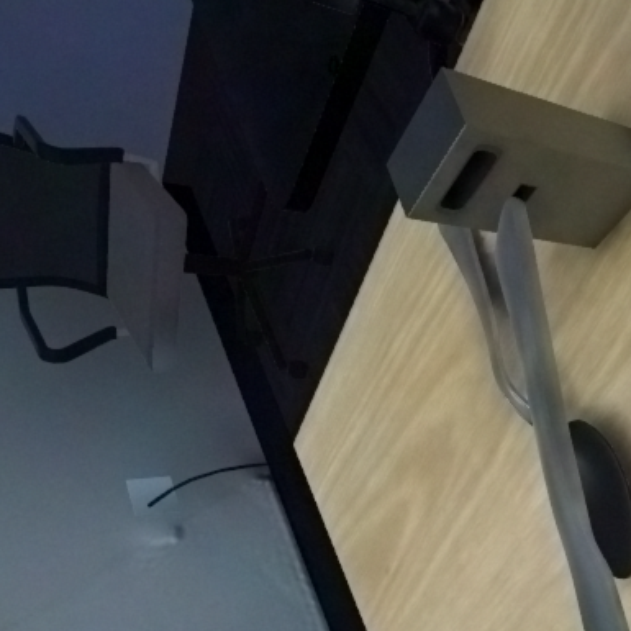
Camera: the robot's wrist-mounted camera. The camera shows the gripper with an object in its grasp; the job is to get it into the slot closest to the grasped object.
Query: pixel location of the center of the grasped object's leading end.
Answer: (505, 215)

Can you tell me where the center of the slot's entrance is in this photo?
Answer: (468, 181)

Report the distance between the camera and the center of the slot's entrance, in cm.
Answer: 24.3 cm

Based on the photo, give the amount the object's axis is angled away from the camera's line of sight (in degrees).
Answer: 33°

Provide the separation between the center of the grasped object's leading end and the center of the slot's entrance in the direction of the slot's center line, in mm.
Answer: 17.0 mm

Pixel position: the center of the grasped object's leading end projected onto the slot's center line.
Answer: (487, 226)

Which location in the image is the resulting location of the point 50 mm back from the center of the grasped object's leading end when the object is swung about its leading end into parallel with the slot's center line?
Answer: (568, 361)

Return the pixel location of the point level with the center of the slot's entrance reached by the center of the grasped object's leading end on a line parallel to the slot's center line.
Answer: (486, 169)

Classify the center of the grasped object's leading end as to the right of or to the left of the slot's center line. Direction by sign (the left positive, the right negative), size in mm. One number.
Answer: -6.3

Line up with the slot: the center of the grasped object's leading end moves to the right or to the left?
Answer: left

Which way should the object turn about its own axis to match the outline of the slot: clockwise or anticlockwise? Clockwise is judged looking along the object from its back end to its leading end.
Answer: clockwise

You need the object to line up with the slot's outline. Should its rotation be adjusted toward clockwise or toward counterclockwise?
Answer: It should be adjusted toward clockwise.

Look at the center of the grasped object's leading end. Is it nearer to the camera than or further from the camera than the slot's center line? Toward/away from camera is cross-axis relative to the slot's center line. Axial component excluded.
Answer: nearer

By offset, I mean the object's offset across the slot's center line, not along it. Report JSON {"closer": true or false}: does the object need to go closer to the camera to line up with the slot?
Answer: {"closer": false}

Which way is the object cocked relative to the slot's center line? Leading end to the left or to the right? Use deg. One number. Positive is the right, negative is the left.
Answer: 7

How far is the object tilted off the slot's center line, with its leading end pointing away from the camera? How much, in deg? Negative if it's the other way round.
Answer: 22

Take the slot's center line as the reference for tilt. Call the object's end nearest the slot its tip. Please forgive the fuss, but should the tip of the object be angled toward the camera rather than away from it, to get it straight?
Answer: Yes
